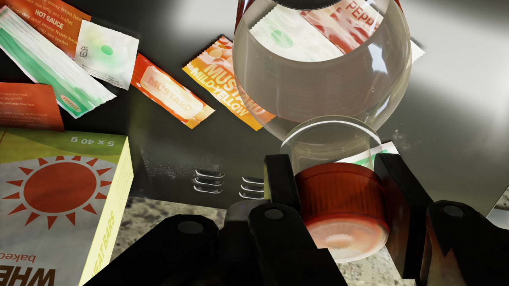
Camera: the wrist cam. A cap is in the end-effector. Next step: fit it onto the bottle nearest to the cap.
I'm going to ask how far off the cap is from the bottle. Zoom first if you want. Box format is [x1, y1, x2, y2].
[210, 76, 420, 286]
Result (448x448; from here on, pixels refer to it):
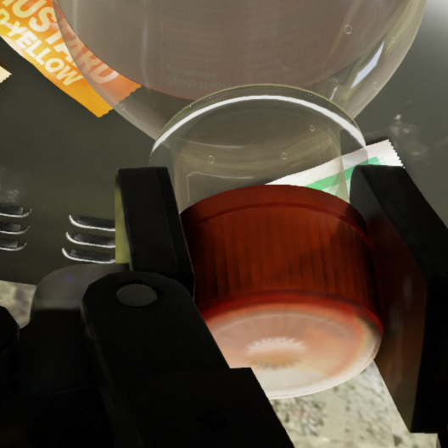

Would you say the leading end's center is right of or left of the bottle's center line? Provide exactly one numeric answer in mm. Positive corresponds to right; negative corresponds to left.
-0.5

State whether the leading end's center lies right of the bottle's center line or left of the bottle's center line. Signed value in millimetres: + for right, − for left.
-0.5

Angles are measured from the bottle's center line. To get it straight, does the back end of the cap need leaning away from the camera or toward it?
Toward the camera

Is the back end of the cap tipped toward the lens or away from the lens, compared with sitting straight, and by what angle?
Away from the lens, 9°

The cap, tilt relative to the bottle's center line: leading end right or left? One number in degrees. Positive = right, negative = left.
0

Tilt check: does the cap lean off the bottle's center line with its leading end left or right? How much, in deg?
0 deg

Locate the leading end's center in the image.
(262, 247)

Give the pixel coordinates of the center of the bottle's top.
(258, 174)

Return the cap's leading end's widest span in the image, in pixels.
210 px

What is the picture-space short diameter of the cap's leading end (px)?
116 px

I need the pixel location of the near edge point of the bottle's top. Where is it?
(248, 91)

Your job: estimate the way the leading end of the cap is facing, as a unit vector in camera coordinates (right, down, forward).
[0.00, -0.77, 0.63]

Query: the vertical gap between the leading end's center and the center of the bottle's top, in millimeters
14.8 mm

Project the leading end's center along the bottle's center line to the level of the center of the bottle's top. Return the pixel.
(254, 175)

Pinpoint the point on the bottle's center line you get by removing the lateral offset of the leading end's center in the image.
(266, 247)
